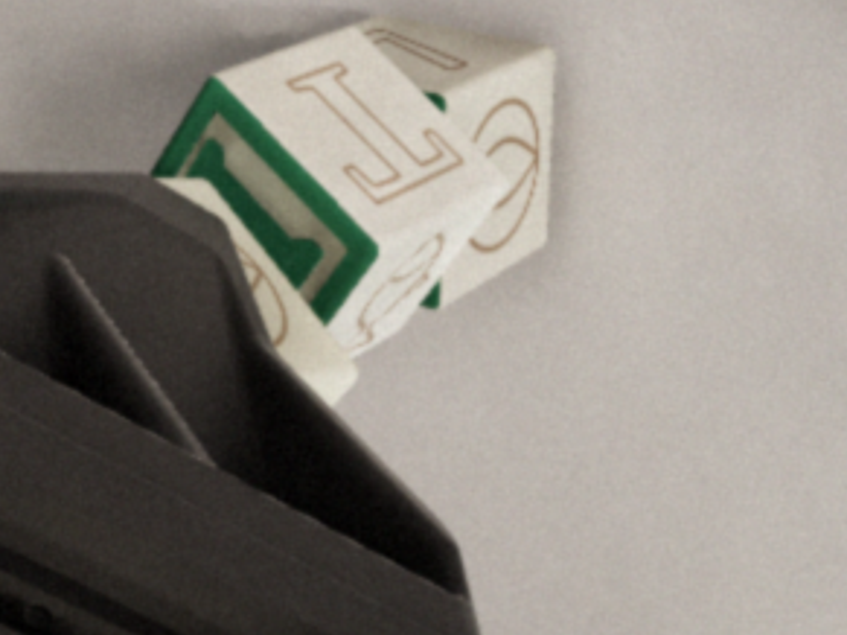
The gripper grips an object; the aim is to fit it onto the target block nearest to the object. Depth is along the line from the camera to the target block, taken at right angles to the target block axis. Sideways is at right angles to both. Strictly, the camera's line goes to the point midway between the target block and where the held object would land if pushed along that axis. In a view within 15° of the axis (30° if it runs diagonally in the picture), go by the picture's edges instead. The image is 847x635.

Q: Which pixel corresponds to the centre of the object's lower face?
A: (205, 361)
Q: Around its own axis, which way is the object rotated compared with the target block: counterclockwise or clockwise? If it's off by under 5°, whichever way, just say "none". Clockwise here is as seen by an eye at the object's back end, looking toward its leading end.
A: none
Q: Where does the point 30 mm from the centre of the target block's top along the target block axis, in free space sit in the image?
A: (63, 328)
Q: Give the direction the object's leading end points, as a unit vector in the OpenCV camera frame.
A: [0.56, 0.10, 0.82]
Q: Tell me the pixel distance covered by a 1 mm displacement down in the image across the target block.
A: 8.5
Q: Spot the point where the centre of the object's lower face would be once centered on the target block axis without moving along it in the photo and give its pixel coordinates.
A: (166, 278)
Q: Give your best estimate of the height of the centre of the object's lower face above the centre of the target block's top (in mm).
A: 13
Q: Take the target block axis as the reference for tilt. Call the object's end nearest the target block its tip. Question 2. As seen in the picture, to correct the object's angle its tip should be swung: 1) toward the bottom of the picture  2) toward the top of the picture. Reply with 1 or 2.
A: 2
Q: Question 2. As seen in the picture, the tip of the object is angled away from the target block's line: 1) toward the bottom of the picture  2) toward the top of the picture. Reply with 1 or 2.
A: 1
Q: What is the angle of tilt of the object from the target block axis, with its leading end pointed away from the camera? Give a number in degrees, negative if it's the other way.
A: 12
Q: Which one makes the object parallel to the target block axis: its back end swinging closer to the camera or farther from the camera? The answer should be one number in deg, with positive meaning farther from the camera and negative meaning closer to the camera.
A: 12
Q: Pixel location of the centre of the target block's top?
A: (235, 245)
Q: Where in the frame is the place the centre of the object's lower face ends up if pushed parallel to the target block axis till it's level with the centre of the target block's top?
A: (273, 323)
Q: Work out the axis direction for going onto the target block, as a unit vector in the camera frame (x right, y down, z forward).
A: [0.61, -0.19, 0.77]
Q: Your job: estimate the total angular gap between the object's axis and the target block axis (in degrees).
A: 17
